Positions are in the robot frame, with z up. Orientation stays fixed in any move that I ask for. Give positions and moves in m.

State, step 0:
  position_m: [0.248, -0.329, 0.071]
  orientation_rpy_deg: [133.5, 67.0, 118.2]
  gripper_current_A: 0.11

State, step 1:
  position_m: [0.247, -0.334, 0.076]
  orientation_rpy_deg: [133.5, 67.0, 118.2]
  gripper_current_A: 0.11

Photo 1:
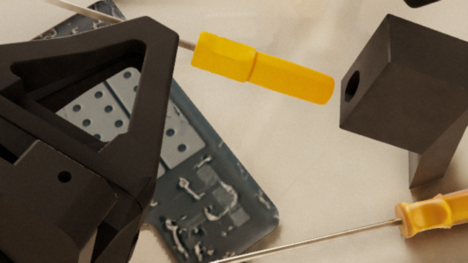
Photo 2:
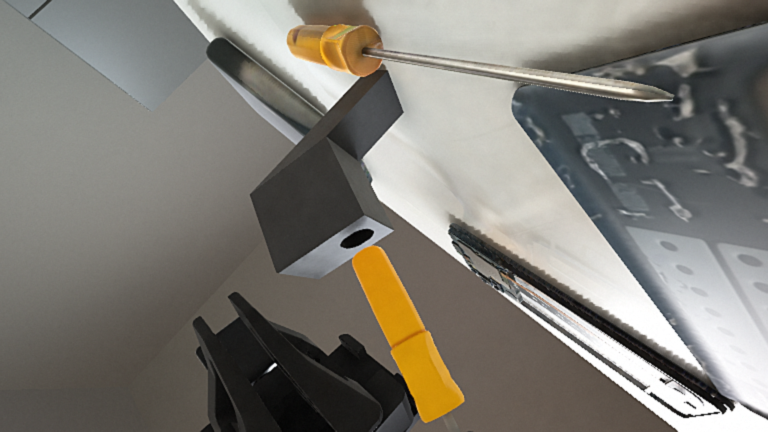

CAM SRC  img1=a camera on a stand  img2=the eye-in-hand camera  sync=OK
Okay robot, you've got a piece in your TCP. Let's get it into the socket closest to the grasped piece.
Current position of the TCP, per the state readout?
[0.247, -0.334, 0.076]
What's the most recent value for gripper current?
0.11 A
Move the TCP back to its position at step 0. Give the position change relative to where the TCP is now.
[0.001, 0.005, -0.005]
